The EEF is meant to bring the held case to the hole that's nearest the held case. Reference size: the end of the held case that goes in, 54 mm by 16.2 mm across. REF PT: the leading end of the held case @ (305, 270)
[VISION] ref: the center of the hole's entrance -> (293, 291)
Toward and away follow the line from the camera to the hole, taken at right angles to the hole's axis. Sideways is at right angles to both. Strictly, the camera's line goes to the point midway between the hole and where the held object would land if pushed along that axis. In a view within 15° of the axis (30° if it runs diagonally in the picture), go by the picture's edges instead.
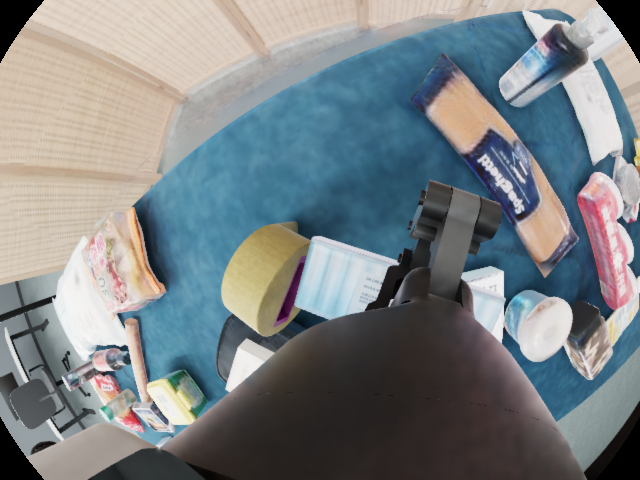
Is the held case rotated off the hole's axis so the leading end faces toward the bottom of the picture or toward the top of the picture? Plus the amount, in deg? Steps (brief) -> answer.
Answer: Leading end at (305, 270)
50 mm back along its center line: (369, 293)
If it were straight, that would be at (365, 303)
The difference has a component of 11.2 px toward the top of the picture
At about 1.44 px/mm, that's 11.2 / 1.44 = 7.8 mm
Its back end leans asin(7.8 / 50) = 9° that way, so its leading end points toward the bottom of the picture
Answer: down, 9 degrees

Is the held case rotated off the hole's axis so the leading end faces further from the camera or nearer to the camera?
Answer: nearer

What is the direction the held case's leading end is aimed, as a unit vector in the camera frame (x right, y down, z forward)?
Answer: [-0.91, -0.30, 0.28]

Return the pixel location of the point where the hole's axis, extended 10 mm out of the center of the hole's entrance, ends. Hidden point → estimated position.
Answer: (302, 297)

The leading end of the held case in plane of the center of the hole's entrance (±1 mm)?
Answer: no

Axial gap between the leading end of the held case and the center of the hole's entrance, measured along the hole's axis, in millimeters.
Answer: 12.6 mm

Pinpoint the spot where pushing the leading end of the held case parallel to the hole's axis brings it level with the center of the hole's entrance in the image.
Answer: (291, 262)
